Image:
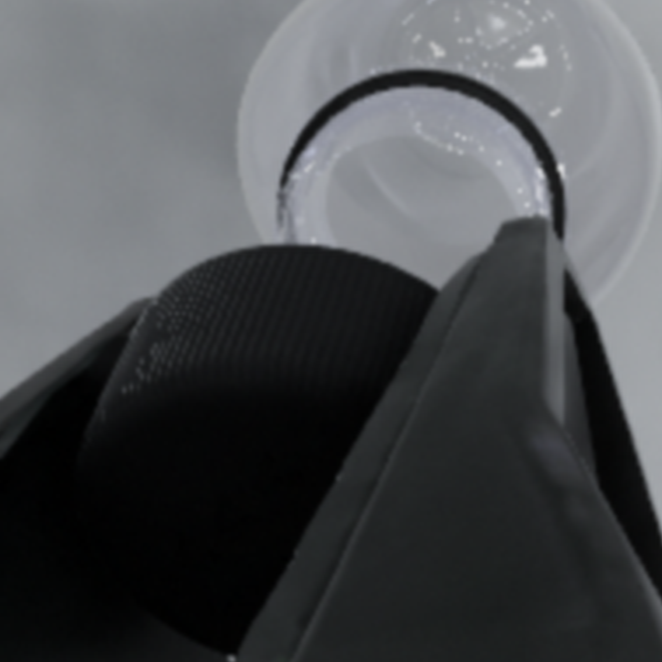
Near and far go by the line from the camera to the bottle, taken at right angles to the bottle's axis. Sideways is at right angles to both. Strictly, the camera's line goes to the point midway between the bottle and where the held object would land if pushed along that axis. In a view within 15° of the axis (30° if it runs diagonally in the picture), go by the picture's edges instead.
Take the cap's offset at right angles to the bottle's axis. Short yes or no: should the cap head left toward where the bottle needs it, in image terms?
No

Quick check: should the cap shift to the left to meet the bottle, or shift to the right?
It should shift to the right.

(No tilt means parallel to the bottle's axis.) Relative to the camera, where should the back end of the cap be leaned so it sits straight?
Toward the camera

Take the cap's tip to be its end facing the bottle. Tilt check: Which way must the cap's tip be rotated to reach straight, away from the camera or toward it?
The tip must be rotated 19° away from the camera.

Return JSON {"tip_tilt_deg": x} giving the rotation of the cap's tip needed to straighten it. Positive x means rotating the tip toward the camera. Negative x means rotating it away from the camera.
{"tip_tilt_deg": -19}

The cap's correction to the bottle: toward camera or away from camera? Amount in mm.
Toward camera, 6 mm.

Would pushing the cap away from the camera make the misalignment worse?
Yes

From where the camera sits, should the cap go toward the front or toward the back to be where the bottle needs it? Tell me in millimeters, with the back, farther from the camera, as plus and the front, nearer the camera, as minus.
-6 mm
